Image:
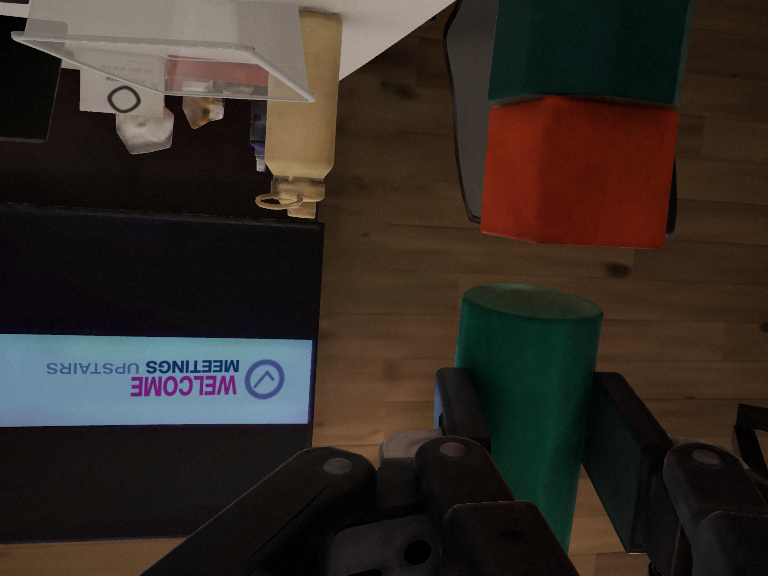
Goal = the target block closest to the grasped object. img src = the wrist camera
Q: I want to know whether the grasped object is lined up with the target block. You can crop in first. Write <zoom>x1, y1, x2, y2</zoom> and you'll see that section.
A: <zoom>298, 106, 768, 576</zoom>
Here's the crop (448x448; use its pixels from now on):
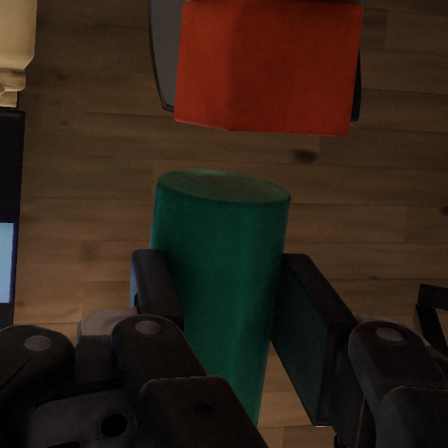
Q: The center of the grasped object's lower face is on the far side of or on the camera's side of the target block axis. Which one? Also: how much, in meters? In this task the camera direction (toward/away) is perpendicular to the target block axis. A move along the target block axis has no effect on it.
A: Hard to tell from this view: probably between 0.016 m to the camera's side and 0.004 m to the far side. I'd look again from closer, or from another side.
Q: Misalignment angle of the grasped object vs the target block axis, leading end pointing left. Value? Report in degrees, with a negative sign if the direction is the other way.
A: -2
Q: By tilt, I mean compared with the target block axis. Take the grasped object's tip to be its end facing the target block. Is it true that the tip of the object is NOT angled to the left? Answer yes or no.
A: yes
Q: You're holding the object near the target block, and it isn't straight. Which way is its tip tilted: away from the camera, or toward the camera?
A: toward
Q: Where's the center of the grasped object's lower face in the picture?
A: (223, 184)
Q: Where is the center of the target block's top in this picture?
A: (255, 129)
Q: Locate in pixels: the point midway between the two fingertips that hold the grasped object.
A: (214, 289)
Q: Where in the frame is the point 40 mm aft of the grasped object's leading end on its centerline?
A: (203, 342)
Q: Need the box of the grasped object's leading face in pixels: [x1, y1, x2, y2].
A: [156, 167, 291, 204]
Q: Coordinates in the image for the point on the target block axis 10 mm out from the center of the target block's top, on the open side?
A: (251, 172)
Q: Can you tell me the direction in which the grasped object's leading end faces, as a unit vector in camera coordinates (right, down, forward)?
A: [0.07, -0.97, -0.25]
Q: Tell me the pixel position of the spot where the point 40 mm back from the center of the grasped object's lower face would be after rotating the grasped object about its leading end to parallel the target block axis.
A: (207, 351)
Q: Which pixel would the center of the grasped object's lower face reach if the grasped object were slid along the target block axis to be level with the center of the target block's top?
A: (228, 127)
